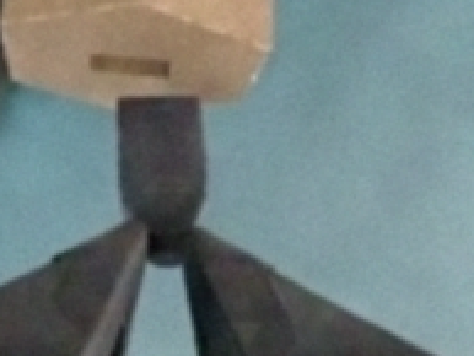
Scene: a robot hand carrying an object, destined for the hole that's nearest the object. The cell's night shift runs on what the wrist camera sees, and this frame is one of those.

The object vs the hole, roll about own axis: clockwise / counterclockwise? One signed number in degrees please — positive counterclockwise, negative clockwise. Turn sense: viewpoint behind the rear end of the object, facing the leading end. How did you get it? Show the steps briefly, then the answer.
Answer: Across its leading end, its midline runs from (115, 106) to (199, 105)
Matched to the hole, that would run from (116, 105) to (199, 106)
So it's rolled about 2° counterclockwise
Answer: 2
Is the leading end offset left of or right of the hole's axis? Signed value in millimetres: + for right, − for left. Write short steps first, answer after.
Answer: Leading end at (157, 106), hole at (131, 66)
Gap along the axis ≈ 10.6 mm
Pushed straight in, it lands at (161, 58)
Its miss has a component of 29.2 px right
Scale that way ≈ 4.66 px/mm
Offset = 29.2 / 4.66 = 6.3 mm
Answer: 6.3
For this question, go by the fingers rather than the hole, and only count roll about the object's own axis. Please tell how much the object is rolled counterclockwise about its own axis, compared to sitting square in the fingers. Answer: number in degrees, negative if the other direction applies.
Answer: -3
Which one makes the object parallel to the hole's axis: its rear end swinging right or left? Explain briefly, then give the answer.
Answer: Leading end at (157, 106)
30 mm back along its center line: (165, 238)
If it were straight, that would be at (147, 249)
The difference has a component of 16.0 px right
At about 5.16 px/mm, that's 16.0 / 5.16 = 3.1 mm
Its rear end leans asin(3.1 / 30) = 6° that way, so its leading end points left
Answer: left
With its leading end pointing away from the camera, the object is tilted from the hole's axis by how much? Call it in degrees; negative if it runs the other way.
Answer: 14
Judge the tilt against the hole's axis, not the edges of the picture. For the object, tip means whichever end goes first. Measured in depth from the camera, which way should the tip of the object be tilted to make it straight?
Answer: Toward the camera
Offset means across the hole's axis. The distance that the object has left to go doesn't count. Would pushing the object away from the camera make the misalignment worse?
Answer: No
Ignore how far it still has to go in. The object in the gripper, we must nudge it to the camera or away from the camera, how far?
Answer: Away from the camera, 5.6 mm.
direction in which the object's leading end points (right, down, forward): [-0.06, -0.85, 0.53]
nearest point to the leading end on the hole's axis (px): (127, 112)
